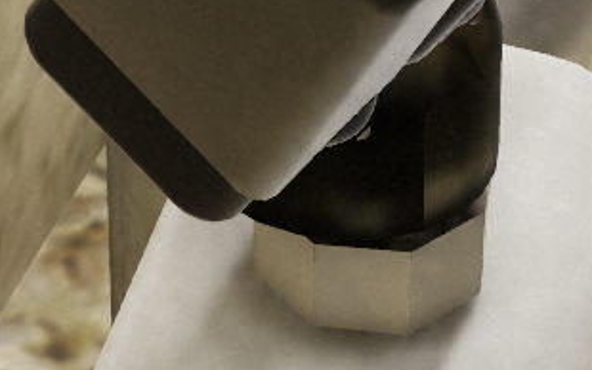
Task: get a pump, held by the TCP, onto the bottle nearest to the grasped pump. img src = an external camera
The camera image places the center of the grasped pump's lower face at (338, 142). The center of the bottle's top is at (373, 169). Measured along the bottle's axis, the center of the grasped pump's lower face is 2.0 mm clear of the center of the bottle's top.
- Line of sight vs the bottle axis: 47 degrees
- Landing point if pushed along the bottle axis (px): (337, 160)
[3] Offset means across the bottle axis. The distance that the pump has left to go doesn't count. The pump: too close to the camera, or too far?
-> Too far
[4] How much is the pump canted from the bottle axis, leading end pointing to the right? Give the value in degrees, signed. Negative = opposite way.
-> 1
